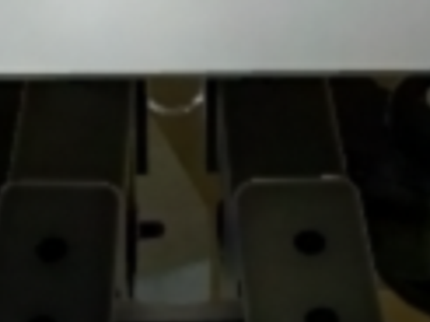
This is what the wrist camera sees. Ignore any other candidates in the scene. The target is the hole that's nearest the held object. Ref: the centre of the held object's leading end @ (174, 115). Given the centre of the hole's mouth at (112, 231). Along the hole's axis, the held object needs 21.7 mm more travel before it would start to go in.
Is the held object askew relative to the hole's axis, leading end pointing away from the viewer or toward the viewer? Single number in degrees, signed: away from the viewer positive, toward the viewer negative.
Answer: 9
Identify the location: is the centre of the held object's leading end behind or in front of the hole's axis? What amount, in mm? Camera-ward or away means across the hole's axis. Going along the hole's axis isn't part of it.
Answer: in front, 5.9 mm
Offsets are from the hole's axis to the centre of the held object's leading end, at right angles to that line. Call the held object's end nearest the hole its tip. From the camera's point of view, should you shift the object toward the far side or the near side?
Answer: The far side
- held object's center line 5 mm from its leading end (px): (174, 86)
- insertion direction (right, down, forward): [0.00, 0.97, 0.23]
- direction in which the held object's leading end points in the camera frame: [0.00, 0.93, 0.38]
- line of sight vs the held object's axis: 57°
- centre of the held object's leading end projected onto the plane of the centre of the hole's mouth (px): (173, 249)
